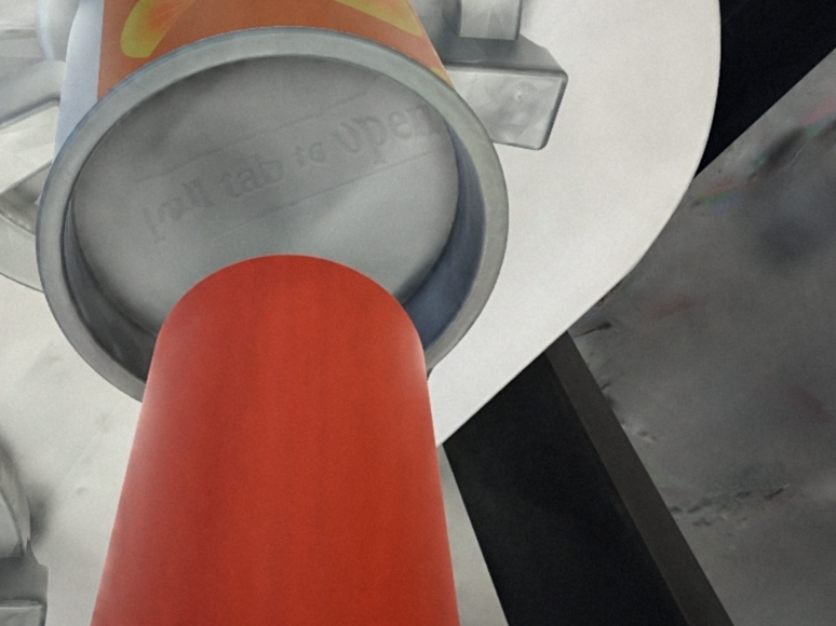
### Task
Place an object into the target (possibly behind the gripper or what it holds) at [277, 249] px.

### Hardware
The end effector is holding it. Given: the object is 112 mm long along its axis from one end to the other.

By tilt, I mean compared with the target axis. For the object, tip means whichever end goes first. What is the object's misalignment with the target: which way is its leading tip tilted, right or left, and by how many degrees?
Right, 8.1 degrees
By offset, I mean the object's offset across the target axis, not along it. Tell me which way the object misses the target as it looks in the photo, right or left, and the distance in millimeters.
Left, 1.6 millimeters
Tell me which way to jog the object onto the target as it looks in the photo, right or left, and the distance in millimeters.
Right, 1.6 millimeters
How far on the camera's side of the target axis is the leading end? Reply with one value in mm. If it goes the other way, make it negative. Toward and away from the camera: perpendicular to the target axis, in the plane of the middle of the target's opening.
-4.7
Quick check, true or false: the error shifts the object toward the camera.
False
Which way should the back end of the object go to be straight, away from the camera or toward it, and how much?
Away from the camera, 5.6 degrees.
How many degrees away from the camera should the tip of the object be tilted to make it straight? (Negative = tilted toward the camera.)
-5.6°
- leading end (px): [289, 365]
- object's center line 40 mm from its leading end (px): [277, 603]
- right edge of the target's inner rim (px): [483, 206]
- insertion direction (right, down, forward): [-0.14, -0.52, 0.84]
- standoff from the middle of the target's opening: 19.3 mm
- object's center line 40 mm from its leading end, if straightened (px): [341, 621]
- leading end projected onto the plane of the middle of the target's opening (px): [271, 278]
